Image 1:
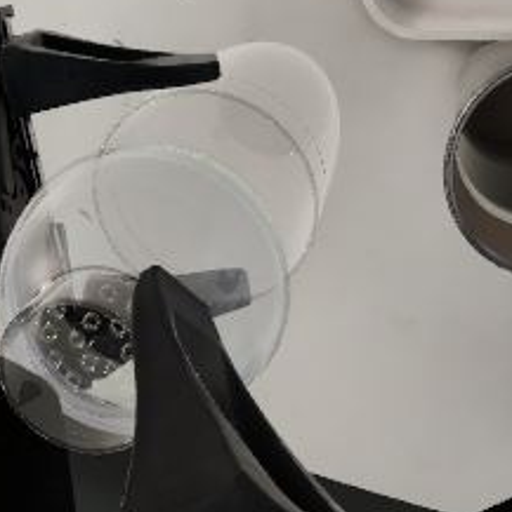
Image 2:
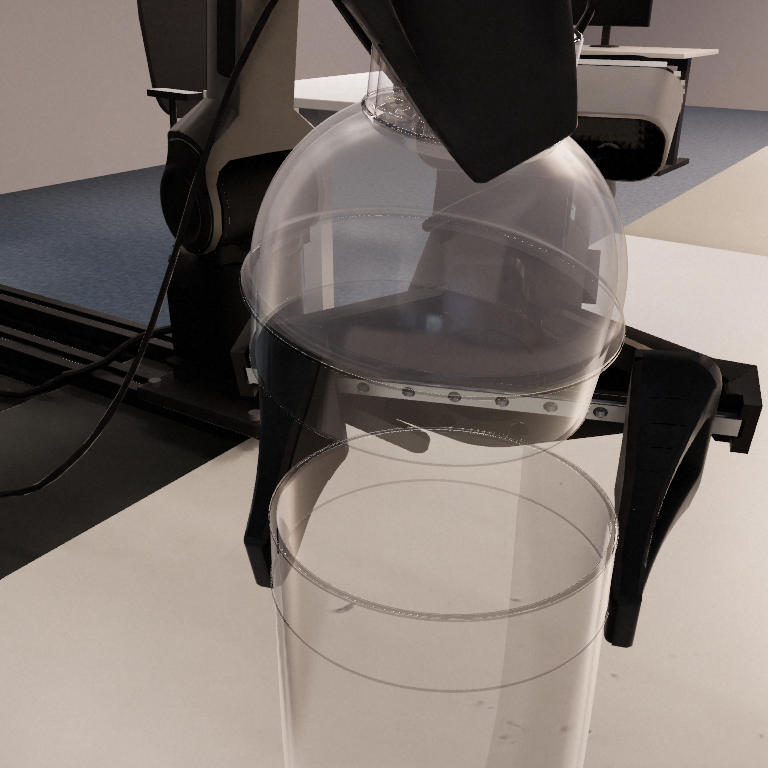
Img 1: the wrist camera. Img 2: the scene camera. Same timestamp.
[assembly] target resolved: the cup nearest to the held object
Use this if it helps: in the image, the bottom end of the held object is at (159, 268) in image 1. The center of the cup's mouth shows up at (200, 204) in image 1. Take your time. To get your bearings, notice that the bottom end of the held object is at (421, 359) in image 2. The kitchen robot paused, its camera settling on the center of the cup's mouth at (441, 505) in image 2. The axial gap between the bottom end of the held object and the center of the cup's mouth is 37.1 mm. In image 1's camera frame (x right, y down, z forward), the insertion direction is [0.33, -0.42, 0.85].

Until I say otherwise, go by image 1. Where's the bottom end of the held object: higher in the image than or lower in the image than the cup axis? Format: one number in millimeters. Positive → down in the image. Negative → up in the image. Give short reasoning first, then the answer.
Leading end at (159, 268), cup at (200, 204)
Gap along the axis ≈ 37.1 mm
Pushed straight in, it lands at (191, 221)
Its miss has a component of 19.0 px down in the image
Scale that way ≈ 2.48 px/mm
Offset = 19.0 / 2.48 = 7.7 mm
=> 7.7

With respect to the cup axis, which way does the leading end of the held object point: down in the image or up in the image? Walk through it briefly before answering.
Leading end at (159, 268)
50 mm back along its center line: (112, 332)
If it were straight, that would be at (96, 357)
The difference has a component of 26.1 px up in the image
At about 3.11 px/mm, that's 26.1 / 3.11 = 8.4 mm
Its tail end leans asin(8.4 / 50) = 10° that way, so its leading end points down in the image
=> Down
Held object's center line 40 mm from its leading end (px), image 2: (448, 199)
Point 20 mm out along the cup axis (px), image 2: (444, 434)
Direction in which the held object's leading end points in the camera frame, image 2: [-0.12, 0.83, 0.54]
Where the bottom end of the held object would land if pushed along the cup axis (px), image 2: (417, 492)
